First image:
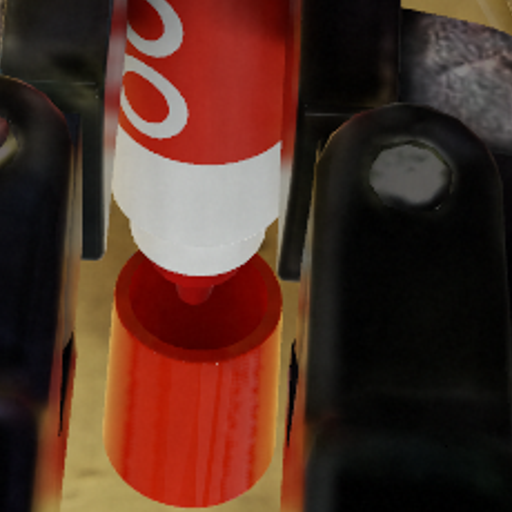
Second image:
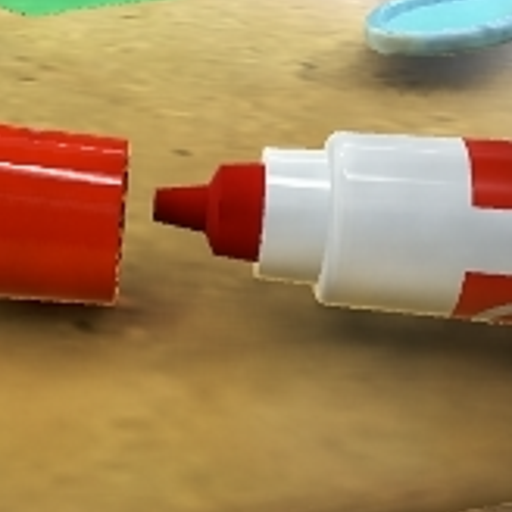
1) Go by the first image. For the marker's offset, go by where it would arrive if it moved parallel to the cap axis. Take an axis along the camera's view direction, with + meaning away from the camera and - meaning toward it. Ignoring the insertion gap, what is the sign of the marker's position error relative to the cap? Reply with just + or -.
-
